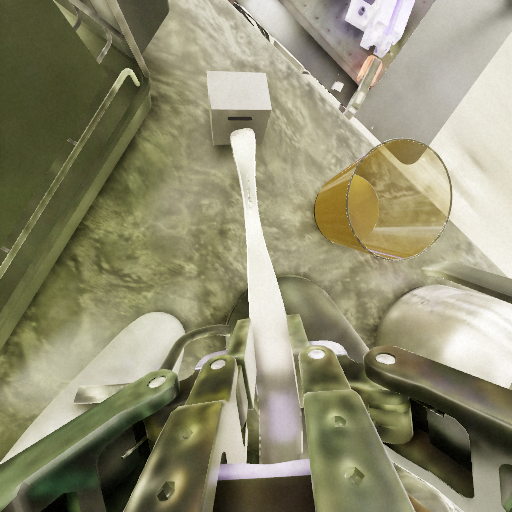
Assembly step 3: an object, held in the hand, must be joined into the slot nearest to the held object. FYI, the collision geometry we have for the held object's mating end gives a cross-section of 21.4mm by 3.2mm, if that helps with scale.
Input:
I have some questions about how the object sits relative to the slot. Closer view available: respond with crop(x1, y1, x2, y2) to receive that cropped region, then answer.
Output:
crop(160, 90, 300, 230)
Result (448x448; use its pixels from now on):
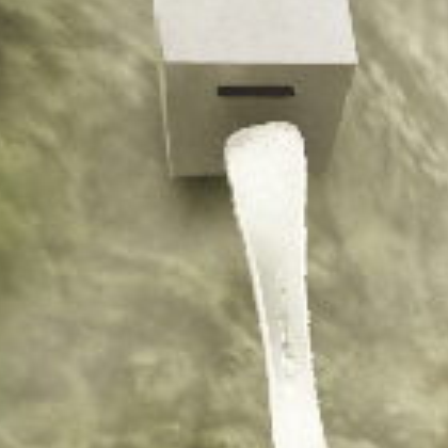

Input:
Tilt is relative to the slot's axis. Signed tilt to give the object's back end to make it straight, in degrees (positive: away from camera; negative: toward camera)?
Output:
+20°

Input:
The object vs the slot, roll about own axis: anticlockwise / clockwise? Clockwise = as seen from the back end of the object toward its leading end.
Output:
Anticlockwise

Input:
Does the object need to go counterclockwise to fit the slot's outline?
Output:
No

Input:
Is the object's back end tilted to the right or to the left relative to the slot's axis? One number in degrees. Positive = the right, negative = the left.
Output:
0
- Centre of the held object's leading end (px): (261, 127)
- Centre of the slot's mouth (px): (256, 91)
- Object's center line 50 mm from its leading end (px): (276, 250)
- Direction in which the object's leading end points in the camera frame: [-0.11, -0.87, 0.48]
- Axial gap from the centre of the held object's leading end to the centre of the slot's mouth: 13.5 mm
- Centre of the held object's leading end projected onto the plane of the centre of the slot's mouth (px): (254, 84)
